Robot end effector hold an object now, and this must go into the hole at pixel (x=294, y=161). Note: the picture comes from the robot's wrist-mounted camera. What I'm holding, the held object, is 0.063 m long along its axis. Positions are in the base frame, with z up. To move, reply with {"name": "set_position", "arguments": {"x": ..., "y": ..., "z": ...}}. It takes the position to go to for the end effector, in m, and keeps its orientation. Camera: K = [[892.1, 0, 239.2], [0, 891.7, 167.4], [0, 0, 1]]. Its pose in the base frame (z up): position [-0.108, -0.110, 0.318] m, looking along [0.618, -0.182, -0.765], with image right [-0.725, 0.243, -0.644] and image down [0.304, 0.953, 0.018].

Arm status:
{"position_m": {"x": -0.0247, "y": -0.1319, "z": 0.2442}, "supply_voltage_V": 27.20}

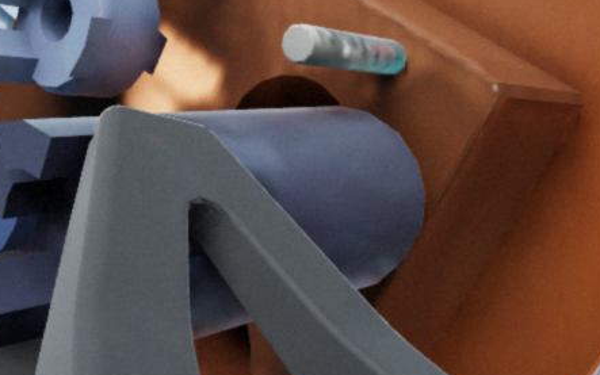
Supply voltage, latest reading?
27.20 V

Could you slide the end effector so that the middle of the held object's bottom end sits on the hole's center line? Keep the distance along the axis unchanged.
{"name": "set_position", "arguments": {"x": -0.0118, "y": -0.1422, "z": 0.2442}}
